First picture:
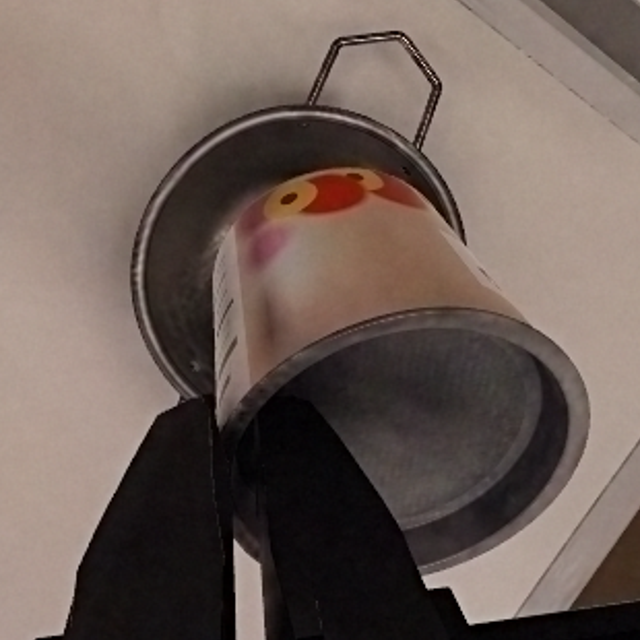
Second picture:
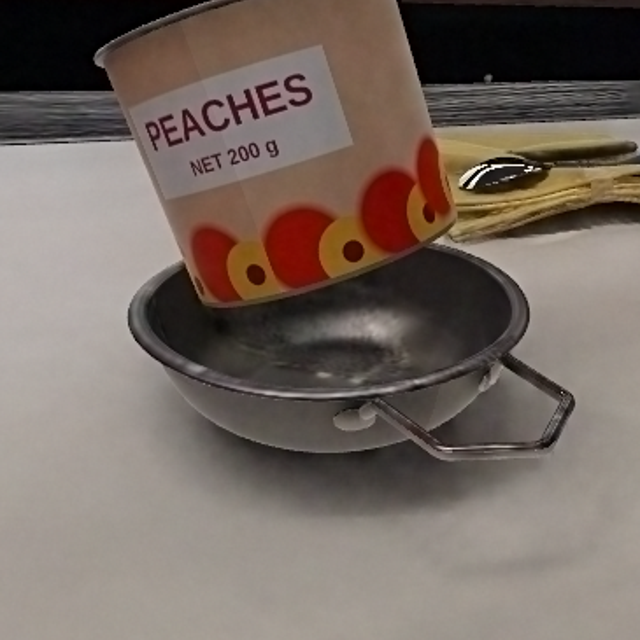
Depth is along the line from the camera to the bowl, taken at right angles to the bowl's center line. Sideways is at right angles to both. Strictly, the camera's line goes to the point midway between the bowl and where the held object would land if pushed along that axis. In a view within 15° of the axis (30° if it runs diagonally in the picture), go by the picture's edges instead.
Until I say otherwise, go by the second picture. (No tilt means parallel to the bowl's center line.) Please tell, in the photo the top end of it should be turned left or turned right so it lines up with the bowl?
right

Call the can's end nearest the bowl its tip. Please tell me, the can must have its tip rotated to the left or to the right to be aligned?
To the left.

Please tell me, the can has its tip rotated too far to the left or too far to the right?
Too far to the right.

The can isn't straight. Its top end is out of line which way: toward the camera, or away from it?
away

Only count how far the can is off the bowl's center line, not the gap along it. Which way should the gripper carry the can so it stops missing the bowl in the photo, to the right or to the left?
It should carry it to the right.

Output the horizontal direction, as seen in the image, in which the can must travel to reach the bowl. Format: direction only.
right

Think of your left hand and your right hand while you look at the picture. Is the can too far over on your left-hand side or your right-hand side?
It's too far over on the left-hand side.

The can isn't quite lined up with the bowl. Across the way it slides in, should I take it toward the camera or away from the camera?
away

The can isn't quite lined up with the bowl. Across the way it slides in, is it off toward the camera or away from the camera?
toward

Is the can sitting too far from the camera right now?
No
